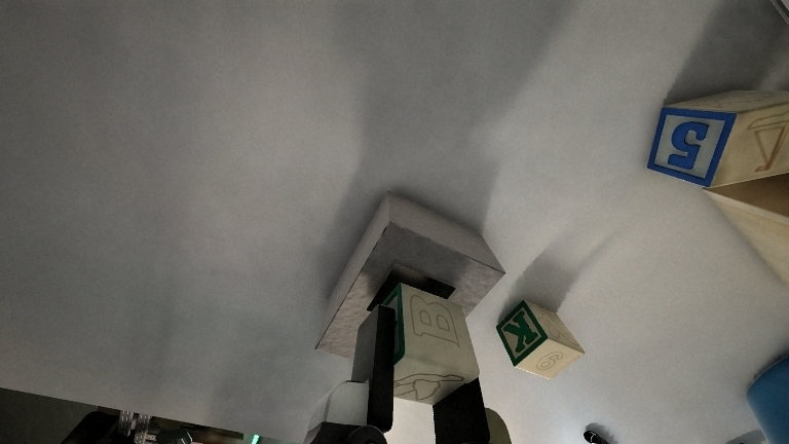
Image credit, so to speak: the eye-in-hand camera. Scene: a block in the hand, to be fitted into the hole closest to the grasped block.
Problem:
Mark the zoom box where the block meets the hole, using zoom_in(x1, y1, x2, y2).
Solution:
zoom_in(310, 220, 510, 420)
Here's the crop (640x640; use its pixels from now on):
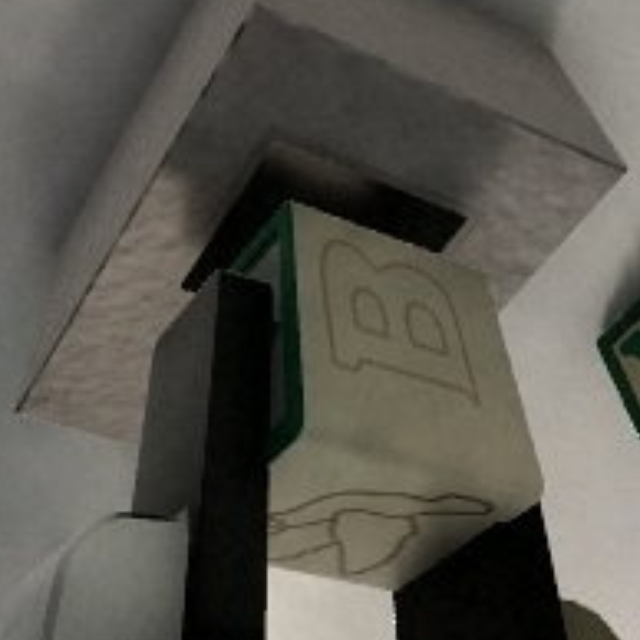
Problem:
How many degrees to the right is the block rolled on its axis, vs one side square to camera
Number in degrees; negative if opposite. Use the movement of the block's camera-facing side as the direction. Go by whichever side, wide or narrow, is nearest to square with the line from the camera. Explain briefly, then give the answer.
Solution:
Across its leading end, its midline runs from [233, 260] to [421, 322]
Square to the camera, that would run from [221, 302] to [442, 283]
So it's rolled about 35° to the right
Final answer: 35
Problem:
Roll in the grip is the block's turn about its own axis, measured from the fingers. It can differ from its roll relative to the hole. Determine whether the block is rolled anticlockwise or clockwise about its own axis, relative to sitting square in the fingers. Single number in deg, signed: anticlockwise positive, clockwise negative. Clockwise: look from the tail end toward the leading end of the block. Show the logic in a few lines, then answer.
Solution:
Across its leading end, its midline runs from [233, 260] to [421, 322]
Square in the fingers, that would run from [231, 262] to [423, 321]
So it's rolled about 2° clockwise
Final answer: -2
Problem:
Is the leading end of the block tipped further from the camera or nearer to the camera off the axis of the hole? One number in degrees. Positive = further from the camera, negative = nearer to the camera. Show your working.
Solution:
If it were straight, the block would be seen about 47° from end-on
It's seen about 55° from end-on
Its tail end leans 55 - 47 = 8° further from the camera, so its leading end points nearer to the camera
Final answer: -8
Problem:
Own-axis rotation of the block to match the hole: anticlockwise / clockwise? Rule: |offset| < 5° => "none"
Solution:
none
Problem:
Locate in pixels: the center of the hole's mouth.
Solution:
[321, 253]
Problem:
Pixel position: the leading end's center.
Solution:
[331, 292]
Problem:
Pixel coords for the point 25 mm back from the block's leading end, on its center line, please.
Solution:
[350, 480]
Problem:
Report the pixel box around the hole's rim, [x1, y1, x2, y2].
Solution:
[178, 139, 469, 350]
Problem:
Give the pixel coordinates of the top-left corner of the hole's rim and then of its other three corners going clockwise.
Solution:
[275, 139], [469, 217], [360, 350], [178, 287]
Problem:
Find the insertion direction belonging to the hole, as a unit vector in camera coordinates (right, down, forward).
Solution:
[-0.04, -0.47, 0.88]
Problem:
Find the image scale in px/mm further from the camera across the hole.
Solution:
5.0
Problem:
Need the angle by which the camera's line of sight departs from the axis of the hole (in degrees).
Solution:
45°
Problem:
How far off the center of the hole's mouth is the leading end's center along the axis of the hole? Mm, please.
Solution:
7.4 mm
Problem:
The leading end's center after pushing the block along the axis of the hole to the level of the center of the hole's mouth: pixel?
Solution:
[326, 253]
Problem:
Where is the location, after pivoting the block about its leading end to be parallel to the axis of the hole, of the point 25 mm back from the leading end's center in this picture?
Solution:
[353, 464]
